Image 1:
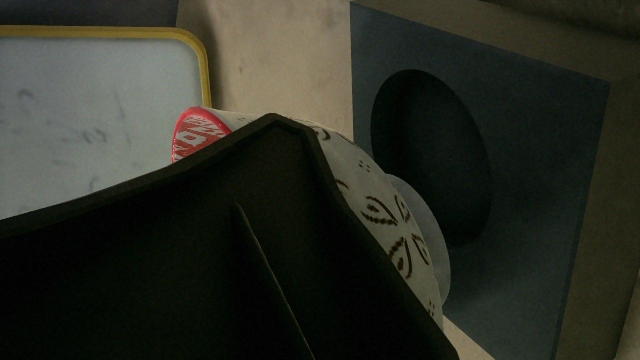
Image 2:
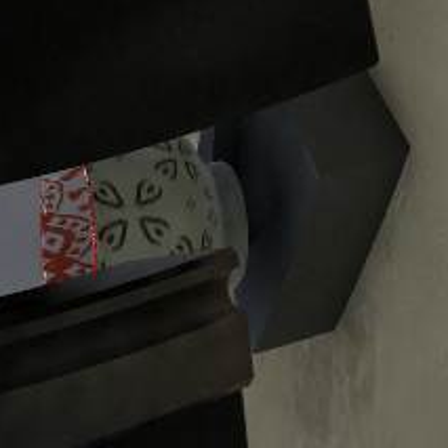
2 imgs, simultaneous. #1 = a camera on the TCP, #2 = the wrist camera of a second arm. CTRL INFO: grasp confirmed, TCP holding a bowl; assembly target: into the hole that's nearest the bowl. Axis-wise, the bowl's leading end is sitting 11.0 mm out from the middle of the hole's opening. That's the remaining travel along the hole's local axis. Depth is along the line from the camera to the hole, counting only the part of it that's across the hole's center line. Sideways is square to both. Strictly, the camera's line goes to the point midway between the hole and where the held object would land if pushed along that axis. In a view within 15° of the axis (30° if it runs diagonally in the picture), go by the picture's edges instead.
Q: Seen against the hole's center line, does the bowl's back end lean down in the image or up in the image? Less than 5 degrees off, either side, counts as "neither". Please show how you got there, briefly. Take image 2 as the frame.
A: Leading end at (228, 224)
50 mm back along its center line: (88, 255)
If it were straight, that would be at (89, 255)
The difference has a component of 0.3 px up in the image
At about 2.69 px/mm, that's 0.3 / 2.69 = 0.1 mm
Its back end leans asin(0.1 / 50) = 0° that way
=> neither
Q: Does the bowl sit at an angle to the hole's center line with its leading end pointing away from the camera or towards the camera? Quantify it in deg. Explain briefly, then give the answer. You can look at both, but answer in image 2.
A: If it were straight, the bowl would be seen about 73° from end-on
It's seen about 74° from end-on
Its back end leans 74 - 73 = 1° away from the camera, so its leading end points towards the camera
=> Towards, 1 degree
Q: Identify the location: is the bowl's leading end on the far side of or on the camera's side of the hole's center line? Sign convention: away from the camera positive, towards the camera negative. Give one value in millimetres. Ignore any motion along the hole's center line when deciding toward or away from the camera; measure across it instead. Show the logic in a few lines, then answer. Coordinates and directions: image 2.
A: Image 2: leading end at (228, 224), hole at (236, 175)
Image 1: leading end at (403, 242), hole at (423, 161)
Let g be the gap along the axis, d the offset away from image 2's camera, and s the offset downward in image 2
s ≈ 17.6 mm
In image 2 it looks 4.7 mm out along the axis: 0.95 g + 0.3 d - 0.01 s = 4.7
In image 1 it looks 23.2 mm across the axis (down is positive): -0.95 d + 0.3 s = 23.2
Solving: g = 11.1 mm, d = -18.9 mm
=> -18.9
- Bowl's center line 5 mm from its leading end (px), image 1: (391, 247)
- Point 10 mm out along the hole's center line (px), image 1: (399, 170)
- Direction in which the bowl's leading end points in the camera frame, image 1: [0.86, -0.28, 0.42]
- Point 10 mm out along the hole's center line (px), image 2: (211, 182)
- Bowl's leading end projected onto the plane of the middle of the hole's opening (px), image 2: (257, 217)
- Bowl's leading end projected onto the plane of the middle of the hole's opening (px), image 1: (429, 231)
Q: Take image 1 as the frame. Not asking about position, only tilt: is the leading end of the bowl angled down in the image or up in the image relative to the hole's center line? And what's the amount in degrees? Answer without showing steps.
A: Down, 1 degree
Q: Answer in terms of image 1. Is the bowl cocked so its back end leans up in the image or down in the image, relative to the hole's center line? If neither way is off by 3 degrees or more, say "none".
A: none
